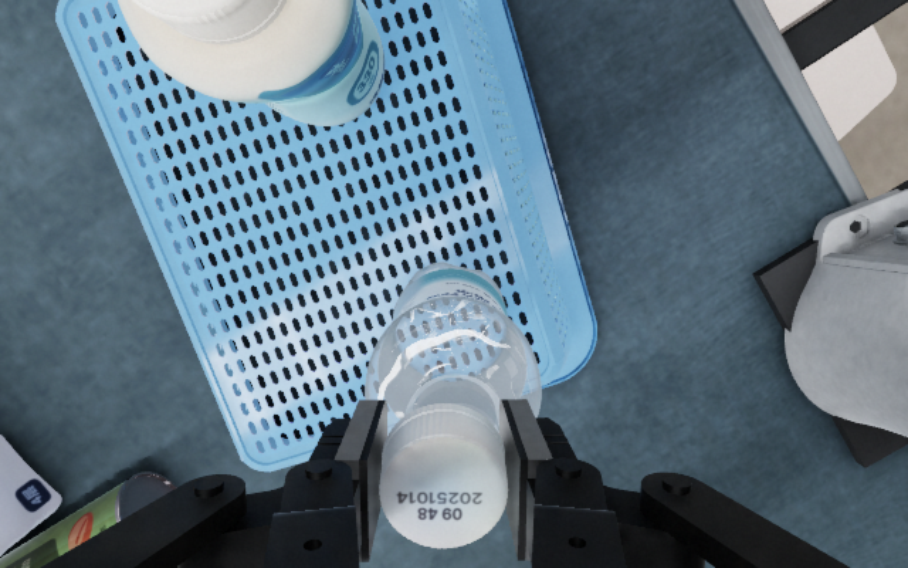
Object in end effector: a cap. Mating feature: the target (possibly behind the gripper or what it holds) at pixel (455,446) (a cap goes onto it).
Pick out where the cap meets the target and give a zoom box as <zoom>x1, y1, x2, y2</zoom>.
<zoom>330, 328, 570, 568</zoom>
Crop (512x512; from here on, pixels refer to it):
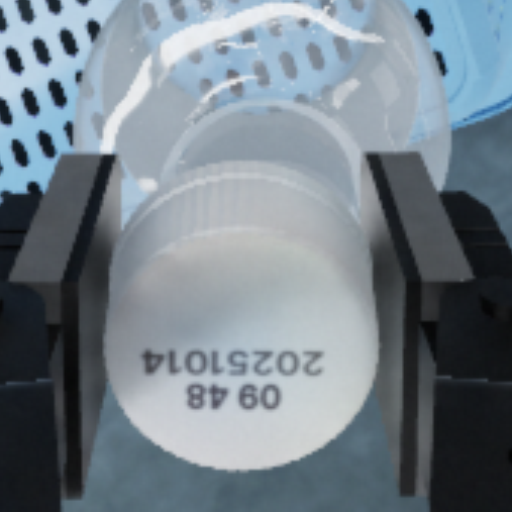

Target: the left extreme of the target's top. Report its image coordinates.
[168, 254]

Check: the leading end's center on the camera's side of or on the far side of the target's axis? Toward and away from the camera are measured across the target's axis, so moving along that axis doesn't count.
Camera's side

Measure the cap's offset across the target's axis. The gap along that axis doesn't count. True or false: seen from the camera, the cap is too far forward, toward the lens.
True

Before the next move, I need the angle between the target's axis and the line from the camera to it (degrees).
25.4

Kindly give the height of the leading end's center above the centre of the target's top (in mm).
15

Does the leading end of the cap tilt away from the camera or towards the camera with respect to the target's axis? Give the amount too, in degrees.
4.0° towards

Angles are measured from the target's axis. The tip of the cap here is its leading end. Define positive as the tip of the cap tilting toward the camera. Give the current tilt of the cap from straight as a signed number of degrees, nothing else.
4.0

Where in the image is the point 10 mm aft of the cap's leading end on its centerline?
[241, 330]

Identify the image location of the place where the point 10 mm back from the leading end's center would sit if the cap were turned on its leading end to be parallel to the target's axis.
[241, 324]

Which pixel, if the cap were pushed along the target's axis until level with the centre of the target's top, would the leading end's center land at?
[241, 227]

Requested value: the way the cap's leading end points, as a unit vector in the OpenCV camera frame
[-0.01, -0.24, 0.97]

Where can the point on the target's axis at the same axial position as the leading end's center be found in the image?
[269, 307]

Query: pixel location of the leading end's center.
[241, 281]

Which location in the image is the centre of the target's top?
[267, 252]

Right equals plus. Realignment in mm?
3 mm

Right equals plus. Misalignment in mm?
-3 mm

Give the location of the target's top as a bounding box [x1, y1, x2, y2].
[169, 159, 365, 342]
